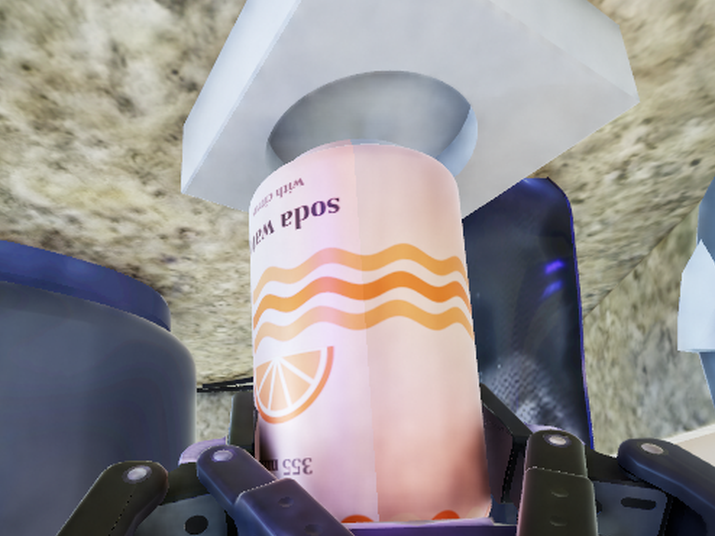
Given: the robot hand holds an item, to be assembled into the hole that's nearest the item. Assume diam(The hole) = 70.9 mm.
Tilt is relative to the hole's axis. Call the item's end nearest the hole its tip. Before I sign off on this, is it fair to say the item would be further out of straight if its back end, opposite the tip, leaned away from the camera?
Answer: Yes
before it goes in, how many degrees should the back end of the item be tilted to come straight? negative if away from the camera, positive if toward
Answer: +6.7°
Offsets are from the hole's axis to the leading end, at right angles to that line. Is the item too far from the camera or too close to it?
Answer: Too close to the camera, by 5.7 mm.
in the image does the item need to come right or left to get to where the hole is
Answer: right
